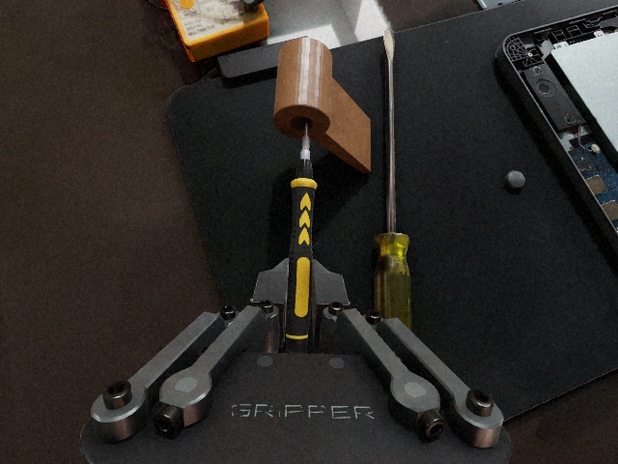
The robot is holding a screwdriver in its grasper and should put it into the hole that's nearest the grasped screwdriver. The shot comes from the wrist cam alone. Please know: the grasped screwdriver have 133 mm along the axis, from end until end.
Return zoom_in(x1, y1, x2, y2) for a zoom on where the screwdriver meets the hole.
zoom_in(250, 80, 350, 180)
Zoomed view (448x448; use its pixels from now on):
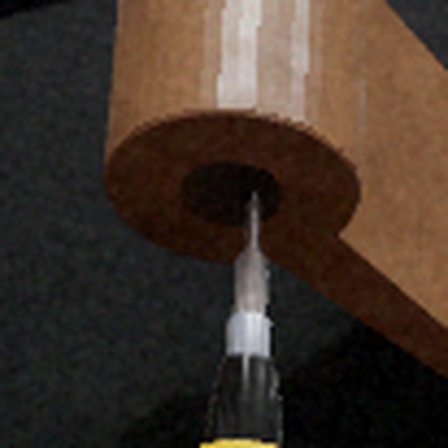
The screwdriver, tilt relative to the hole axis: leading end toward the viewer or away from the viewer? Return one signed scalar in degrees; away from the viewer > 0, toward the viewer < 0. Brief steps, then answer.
If it were straight, the screwdriver would be seen about 56° from end-on
It's seen about 67° from end-on
Its tail end leans 67 - 56 = 11° away from the viewer, so its leading end points toward the viewer
So: -11
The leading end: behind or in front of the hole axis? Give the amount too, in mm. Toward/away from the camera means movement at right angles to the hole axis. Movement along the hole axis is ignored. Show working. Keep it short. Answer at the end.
Leading end at [255, 190], hole at [232, 194]
Gap along the axis ≈ 0.9 mm
Pushed straight in, it lands at [255, 184]
Its miss has a component of 12.0 px toward the viewer
Scale that way ≈ 4.66 px/mm
Offset = 12.0 / 4.66 = 2.6 mm
So: In front, 2.6 mm
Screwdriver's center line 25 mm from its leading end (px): [246, 384]
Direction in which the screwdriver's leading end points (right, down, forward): [0.04, -1.00, 0.08]
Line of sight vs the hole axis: 56 degrees
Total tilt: 12 degrees
